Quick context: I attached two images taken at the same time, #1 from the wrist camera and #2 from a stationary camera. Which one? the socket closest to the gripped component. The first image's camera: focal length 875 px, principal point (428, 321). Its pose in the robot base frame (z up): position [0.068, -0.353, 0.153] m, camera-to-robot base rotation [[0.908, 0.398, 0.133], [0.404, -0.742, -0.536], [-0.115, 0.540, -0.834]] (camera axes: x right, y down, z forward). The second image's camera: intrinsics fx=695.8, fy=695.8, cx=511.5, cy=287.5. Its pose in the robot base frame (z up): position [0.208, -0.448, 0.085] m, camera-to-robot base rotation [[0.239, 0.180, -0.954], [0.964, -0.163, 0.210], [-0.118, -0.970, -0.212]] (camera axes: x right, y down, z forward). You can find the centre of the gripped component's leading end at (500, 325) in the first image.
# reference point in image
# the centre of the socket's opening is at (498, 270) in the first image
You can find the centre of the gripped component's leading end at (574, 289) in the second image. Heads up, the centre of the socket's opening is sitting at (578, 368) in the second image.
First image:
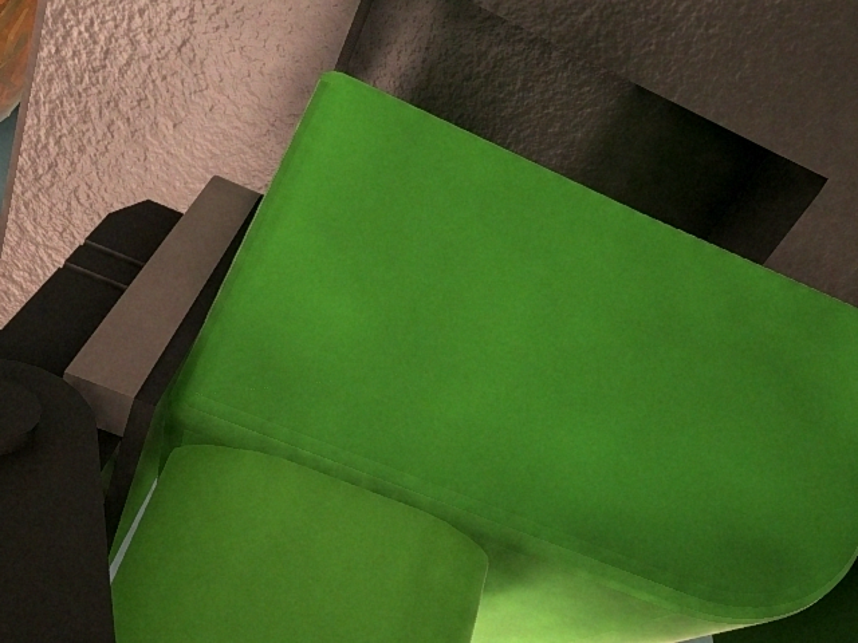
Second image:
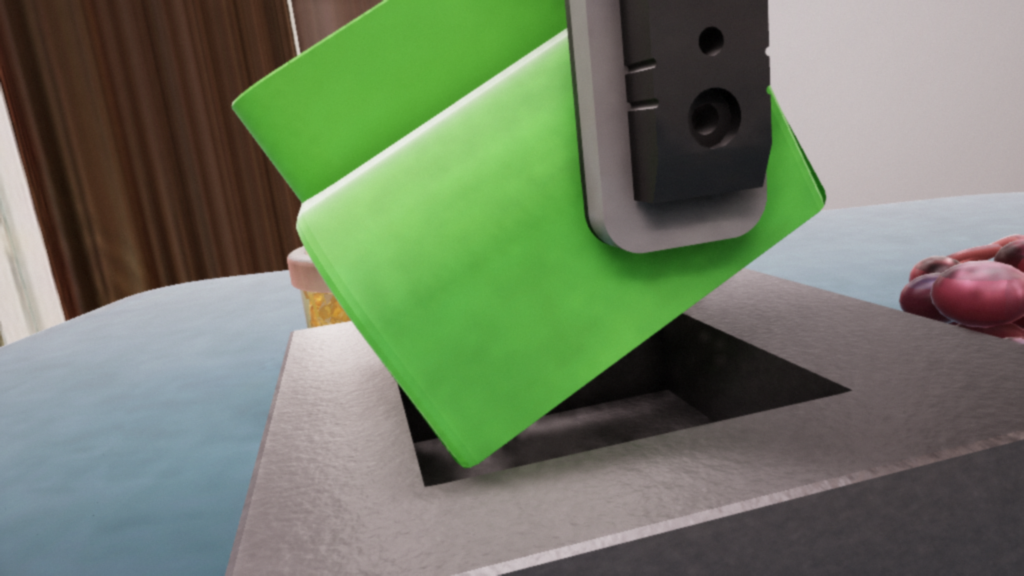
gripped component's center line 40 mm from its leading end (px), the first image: (420, 631)
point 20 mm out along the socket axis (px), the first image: (490, 347)
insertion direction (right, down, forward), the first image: [0.11, -0.54, 0.83]
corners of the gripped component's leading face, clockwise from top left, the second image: (407, 344), (637, 181), (831, 203), (465, 474)
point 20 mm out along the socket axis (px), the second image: (567, 262)
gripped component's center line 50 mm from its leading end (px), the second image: (415, 34)
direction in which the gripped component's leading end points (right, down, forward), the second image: [0.52, 0.79, 0.31]
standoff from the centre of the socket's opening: 15.1 mm
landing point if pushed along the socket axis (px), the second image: (582, 369)
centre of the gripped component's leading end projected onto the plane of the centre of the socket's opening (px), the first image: (505, 269)
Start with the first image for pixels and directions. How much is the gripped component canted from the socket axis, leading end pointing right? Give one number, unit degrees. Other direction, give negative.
8.2
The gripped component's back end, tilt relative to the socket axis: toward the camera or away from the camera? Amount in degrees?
away, 24.9°
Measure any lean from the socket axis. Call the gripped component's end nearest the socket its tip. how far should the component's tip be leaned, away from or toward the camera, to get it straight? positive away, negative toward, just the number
+24.9°
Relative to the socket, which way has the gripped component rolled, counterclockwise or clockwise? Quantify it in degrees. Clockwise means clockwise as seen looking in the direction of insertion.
counterclockwise, 1.0°
